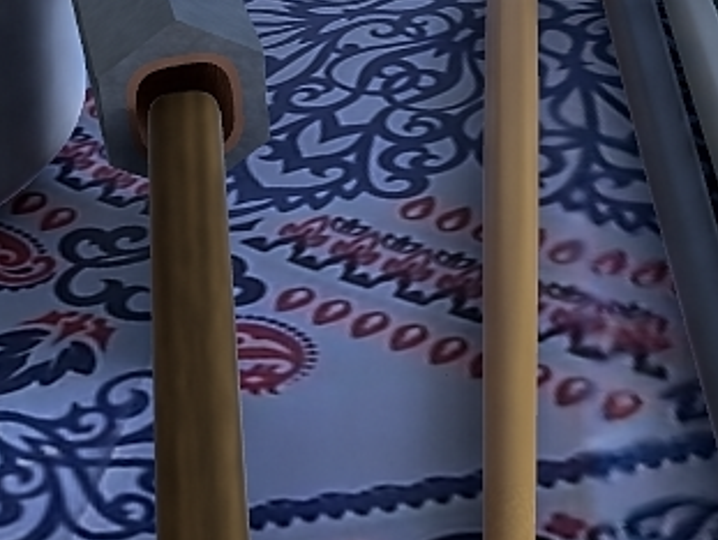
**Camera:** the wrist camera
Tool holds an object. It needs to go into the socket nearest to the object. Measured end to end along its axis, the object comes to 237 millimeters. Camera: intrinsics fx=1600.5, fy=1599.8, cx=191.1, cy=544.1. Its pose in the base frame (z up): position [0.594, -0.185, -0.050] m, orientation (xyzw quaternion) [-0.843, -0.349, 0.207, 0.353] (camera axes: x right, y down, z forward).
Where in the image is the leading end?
[184, 118]

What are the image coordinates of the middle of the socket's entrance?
[185, 110]

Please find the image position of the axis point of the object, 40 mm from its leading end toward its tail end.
[197, 402]

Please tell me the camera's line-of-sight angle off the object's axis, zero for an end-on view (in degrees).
34 deg

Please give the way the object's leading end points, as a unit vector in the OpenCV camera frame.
[-0.03, -0.75, 0.66]

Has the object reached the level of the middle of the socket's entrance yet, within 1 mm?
Yes

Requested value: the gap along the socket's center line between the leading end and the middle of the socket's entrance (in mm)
1 mm

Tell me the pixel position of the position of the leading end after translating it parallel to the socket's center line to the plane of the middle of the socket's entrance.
[184, 115]

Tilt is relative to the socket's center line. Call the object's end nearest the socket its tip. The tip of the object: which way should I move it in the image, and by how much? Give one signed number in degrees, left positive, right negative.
9°

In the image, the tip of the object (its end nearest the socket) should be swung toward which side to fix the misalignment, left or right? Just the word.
left

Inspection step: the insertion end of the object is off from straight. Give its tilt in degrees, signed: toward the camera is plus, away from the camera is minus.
6°

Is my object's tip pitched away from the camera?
No.

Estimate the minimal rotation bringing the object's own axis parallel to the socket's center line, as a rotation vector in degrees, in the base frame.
[-4, -6, 7]

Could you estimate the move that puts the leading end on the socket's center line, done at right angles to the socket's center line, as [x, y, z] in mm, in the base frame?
[0.1, 0.2, 0.5]
